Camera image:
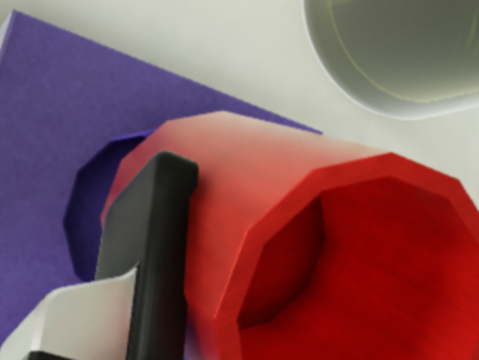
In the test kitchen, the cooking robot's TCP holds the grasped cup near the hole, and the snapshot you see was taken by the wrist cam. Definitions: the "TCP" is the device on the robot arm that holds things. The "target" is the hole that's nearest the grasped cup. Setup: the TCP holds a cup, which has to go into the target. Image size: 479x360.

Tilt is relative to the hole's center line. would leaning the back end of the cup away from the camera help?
yes

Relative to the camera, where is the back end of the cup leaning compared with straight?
Toward the camera

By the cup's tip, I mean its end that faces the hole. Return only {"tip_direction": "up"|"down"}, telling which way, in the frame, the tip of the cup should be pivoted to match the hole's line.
{"tip_direction": "down"}

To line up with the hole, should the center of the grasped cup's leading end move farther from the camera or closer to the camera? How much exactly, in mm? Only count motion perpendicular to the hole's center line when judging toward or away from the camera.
0 mm
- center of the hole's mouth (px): (160, 224)
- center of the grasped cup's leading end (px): (210, 221)
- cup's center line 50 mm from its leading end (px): (318, 286)
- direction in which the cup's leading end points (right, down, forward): [-0.40, -0.18, 0.90]
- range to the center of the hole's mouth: 20.6 cm
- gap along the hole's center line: 31 mm
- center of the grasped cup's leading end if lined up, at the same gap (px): (209, 222)
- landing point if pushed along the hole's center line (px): (161, 224)
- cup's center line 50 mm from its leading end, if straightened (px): (333, 215)
